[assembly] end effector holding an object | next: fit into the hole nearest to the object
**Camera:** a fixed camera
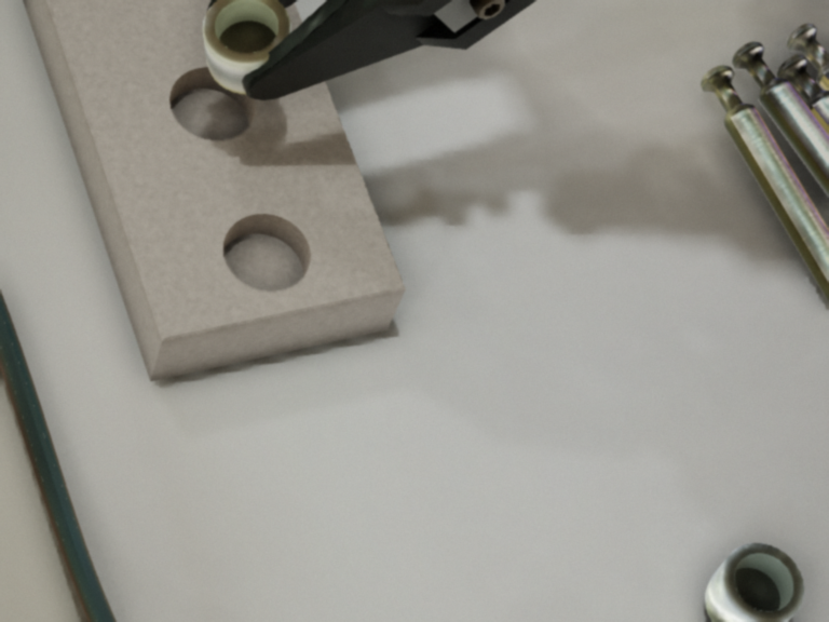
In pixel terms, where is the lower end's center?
[249, 63]
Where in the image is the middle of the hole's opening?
[212, 103]
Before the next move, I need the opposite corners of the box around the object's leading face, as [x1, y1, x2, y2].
[207, 28, 290, 98]
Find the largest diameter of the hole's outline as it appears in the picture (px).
87
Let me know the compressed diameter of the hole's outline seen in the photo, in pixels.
71
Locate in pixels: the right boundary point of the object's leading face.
[289, 71]
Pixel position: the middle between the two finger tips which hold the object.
[223, 66]
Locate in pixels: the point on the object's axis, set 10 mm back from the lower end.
[247, 31]
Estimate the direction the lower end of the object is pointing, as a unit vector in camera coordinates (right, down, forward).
[-0.02, 0.45, 0.89]
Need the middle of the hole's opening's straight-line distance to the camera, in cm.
43.8 cm
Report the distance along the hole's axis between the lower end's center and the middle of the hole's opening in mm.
16.3 mm
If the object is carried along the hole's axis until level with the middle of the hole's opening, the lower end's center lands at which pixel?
[234, 114]
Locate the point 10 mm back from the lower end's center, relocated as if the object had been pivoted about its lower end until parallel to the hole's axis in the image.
[259, 30]
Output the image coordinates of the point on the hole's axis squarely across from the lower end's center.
[227, 52]
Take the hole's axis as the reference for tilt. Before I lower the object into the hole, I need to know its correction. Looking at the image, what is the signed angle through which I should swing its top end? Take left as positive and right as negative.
-11°
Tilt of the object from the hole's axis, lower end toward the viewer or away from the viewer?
Away
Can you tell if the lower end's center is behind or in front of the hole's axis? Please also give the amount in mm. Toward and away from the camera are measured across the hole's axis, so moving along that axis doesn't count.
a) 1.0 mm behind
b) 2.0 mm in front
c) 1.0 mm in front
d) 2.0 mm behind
c
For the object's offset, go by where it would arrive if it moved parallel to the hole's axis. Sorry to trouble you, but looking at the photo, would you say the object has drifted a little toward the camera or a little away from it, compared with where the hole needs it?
toward
